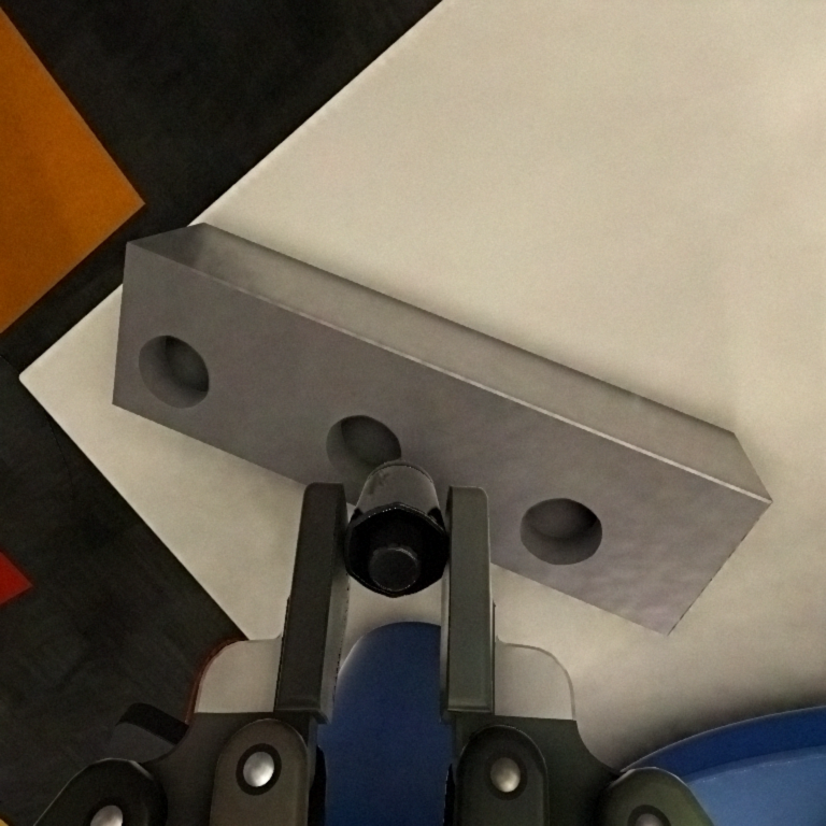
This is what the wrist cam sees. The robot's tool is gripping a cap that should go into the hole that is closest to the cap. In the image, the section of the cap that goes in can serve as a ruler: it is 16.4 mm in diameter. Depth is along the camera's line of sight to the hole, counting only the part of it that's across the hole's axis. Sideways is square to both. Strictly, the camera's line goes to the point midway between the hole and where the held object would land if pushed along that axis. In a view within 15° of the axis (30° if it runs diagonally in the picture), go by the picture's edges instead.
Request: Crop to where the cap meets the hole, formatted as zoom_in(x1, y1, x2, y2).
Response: zoom_in(280, 360, 570, 650)
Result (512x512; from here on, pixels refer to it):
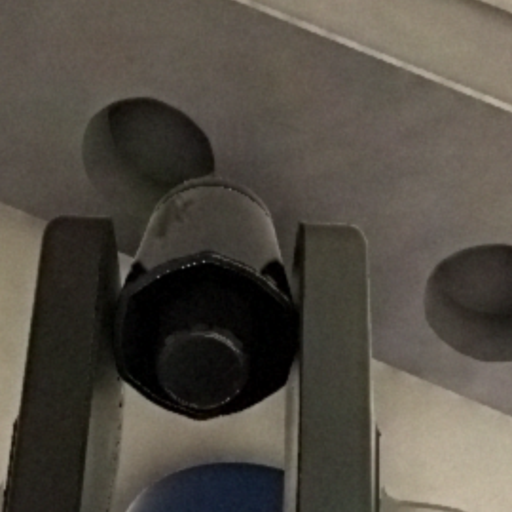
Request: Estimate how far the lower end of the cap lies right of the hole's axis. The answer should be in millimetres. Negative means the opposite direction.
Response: 11.1
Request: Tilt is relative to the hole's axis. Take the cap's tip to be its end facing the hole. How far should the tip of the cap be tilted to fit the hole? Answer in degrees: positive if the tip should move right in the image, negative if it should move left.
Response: +8.3°
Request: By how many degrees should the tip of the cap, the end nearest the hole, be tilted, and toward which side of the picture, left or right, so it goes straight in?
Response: 8.3° to the right
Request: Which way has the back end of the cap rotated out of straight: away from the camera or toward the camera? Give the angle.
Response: Toward the camera, 10.6°
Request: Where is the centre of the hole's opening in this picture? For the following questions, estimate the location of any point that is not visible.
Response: (147, 160)
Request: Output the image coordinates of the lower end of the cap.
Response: (211, 233)
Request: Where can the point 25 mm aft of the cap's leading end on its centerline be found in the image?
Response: (203, 353)
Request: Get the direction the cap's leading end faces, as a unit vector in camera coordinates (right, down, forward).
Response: [0.01, -0.33, 0.94]
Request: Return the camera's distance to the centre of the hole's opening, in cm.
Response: 13.6 cm
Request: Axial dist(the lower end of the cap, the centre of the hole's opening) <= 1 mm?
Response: No
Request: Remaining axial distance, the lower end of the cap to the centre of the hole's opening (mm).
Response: 11.2 mm
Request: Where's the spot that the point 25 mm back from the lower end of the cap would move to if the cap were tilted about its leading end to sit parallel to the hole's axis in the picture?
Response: (149, 371)
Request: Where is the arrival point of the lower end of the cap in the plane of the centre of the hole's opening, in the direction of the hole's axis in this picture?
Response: (232, 186)
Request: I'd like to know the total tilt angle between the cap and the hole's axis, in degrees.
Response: 13.5°
